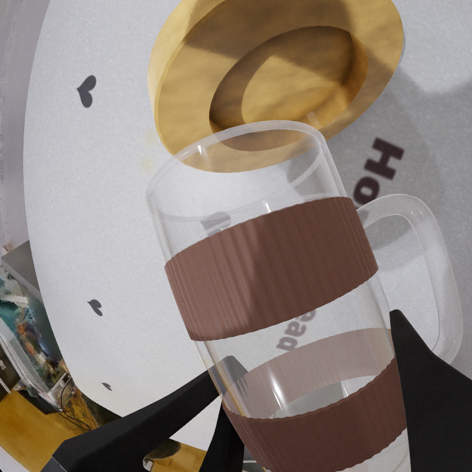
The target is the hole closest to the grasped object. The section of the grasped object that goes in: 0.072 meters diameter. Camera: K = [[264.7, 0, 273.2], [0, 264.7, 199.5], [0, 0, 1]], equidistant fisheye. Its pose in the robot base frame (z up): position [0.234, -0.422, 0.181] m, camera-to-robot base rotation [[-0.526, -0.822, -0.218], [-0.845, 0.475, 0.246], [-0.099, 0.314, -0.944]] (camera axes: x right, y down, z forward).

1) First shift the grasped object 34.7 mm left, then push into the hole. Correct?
No. That move goes the wrong way. Tilt the grasped object's tail end 3° right, pivoting on its leading end. Move the grasped object 34.7 mm right. Then guide it straight in.

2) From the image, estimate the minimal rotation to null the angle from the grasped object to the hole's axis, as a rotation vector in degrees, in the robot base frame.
[2, 0, 3]

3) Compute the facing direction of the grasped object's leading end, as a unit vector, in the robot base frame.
[0.86, -0.06, -0.51]

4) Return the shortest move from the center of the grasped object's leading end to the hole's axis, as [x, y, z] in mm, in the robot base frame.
[-3.0, -34.2, -5.0]
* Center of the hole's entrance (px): (294, 99)
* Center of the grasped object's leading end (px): (238, 179)
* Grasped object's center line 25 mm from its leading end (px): (260, 240)
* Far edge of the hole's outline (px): (304, 137)
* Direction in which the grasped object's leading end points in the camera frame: [-0.35, -0.89, 0.28]
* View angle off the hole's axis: 56°
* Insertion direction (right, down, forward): [-0.40, -0.87, 0.30]

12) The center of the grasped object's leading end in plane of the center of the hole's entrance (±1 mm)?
No
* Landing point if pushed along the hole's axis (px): (220, 137)
